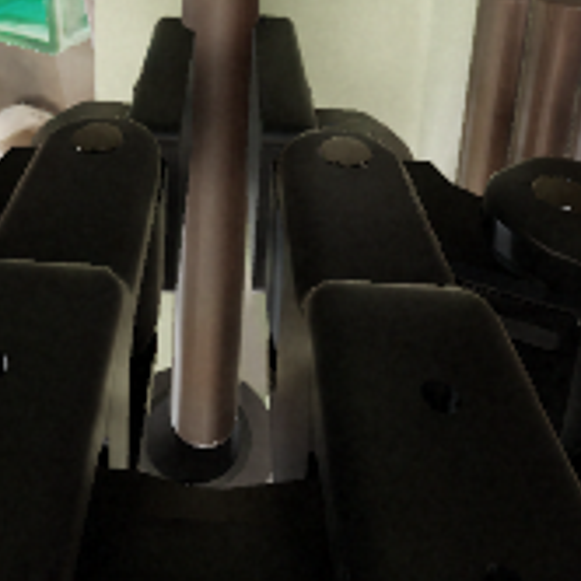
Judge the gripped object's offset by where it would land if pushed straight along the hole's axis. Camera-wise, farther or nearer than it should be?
Farther
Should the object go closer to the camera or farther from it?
Closer
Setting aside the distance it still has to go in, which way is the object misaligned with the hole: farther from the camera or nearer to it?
Farther
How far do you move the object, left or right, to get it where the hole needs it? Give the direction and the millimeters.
2 mm left
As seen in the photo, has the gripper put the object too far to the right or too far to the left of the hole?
It has put it too far to the right.
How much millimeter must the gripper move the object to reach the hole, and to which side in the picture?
2 mm to the left
